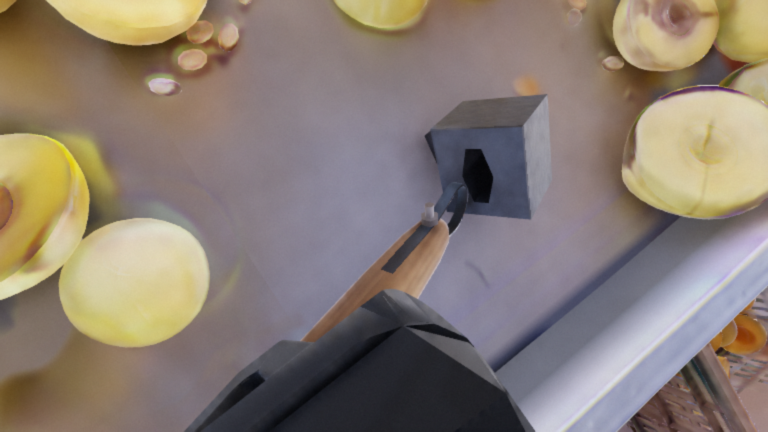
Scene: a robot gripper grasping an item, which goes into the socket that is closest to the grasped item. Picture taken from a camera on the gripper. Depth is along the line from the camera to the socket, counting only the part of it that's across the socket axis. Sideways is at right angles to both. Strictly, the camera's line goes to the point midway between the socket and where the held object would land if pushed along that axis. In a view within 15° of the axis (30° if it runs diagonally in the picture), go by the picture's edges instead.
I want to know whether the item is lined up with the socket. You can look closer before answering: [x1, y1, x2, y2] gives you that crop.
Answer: [360, 80, 560, 280]
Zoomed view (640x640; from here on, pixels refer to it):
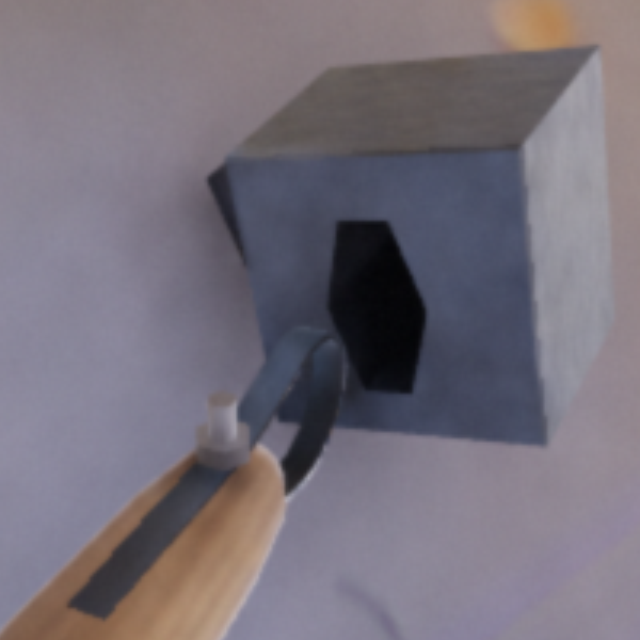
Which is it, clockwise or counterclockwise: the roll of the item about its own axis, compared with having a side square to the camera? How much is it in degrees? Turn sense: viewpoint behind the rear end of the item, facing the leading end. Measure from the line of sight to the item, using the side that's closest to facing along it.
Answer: Counterclockwise, 29°
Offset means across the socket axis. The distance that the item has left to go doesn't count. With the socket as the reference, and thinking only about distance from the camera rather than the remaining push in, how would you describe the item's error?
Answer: Further from the camera than the target
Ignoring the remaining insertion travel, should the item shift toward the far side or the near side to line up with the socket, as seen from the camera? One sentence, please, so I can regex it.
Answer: It should shift toward the near side.
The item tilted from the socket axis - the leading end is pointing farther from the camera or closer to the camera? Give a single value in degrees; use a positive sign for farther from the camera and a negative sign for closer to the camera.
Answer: 0
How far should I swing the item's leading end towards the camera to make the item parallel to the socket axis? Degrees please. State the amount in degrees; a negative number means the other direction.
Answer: 0
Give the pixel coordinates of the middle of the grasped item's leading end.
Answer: (331, 364)
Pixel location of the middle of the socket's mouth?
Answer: (375, 309)
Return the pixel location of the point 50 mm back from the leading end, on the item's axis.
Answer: (133, 617)
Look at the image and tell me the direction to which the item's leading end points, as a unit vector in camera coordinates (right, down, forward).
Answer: [0.52, -0.53, 0.66]
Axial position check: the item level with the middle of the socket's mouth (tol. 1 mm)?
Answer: No
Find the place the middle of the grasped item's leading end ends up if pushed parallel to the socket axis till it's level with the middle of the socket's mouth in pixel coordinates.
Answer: (340, 353)
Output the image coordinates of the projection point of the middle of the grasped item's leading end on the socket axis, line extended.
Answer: (366, 320)
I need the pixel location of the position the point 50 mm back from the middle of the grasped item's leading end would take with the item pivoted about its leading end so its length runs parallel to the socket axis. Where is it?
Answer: (131, 615)
